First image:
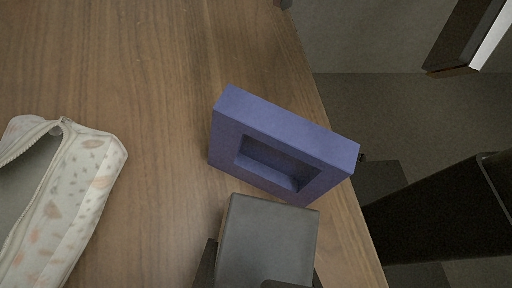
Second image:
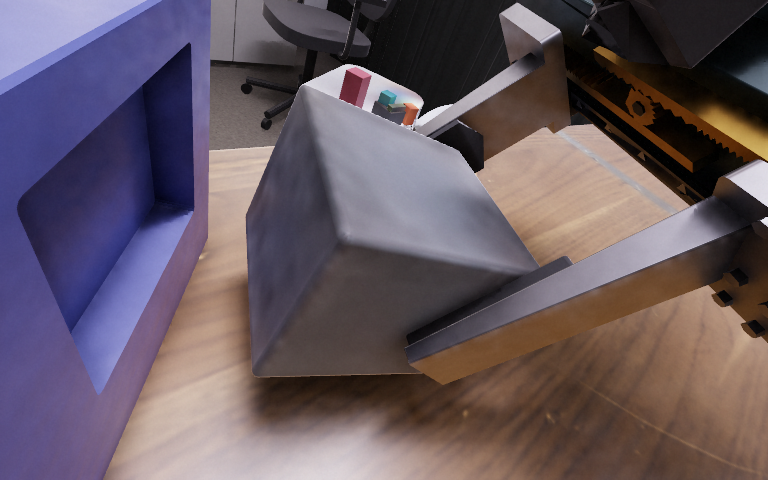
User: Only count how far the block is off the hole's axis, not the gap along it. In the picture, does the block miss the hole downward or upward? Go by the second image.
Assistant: It misses upward in the picture.
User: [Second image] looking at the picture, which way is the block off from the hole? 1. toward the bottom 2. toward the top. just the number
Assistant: 2
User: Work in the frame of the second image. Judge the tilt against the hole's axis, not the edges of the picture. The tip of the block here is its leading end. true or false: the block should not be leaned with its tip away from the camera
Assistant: false
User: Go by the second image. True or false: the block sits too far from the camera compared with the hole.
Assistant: True
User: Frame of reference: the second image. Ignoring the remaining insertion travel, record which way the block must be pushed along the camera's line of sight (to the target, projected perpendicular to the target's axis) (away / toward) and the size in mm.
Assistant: Toward, 8 mm
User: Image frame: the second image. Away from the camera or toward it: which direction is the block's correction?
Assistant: Toward the camera.
